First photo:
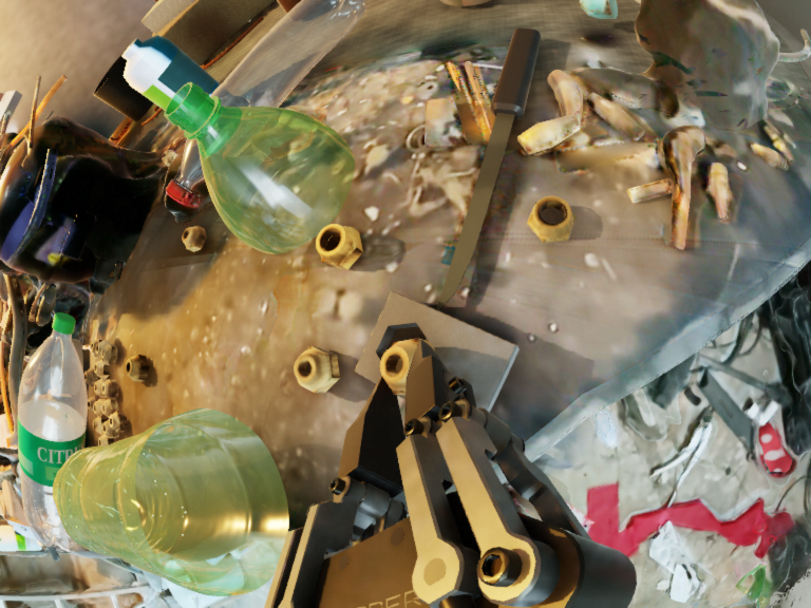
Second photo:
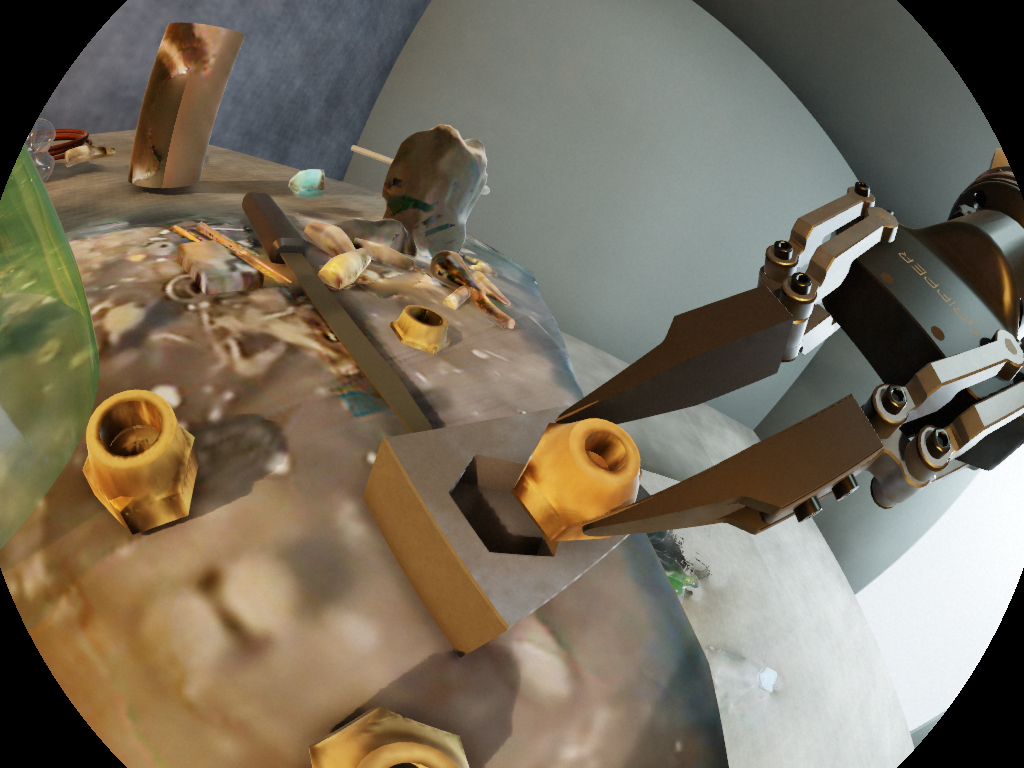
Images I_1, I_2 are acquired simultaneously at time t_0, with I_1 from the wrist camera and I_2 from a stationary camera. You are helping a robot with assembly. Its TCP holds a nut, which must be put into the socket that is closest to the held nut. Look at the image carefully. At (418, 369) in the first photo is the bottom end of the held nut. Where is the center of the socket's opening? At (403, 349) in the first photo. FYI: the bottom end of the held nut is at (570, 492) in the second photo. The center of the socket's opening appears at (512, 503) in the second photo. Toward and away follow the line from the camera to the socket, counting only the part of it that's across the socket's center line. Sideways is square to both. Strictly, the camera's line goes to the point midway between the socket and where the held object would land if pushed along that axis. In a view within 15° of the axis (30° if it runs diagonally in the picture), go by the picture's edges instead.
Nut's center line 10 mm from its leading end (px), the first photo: (405, 367)
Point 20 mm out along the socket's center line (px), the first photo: (387, 345)
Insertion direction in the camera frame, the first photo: [0.34, 0.21, 0.92]
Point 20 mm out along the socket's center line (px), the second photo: (562, 442)
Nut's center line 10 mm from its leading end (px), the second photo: (588, 471)
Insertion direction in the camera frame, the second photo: [-0.46, 0.75, 0.48]
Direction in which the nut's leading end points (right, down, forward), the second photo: [-0.26, 0.66, 0.71]
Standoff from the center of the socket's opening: 4.2 mm
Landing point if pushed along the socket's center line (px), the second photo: (560, 502)
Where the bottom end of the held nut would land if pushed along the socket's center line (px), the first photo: (421, 370)

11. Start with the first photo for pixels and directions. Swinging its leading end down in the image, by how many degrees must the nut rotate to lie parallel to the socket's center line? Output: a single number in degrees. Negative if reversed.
-1

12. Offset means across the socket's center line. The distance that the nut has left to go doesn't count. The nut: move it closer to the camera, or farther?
Farther

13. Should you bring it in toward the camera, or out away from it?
Out away from it

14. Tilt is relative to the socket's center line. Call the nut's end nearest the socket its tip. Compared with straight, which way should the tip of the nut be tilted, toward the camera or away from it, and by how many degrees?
Away from the camera, 18°

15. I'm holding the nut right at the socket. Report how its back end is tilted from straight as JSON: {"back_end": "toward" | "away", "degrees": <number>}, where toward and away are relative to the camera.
{"back_end": "away", "degrees": 18}

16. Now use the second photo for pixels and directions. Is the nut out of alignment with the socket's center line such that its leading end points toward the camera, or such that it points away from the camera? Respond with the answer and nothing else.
Away

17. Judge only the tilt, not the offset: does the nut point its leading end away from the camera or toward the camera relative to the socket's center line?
Away
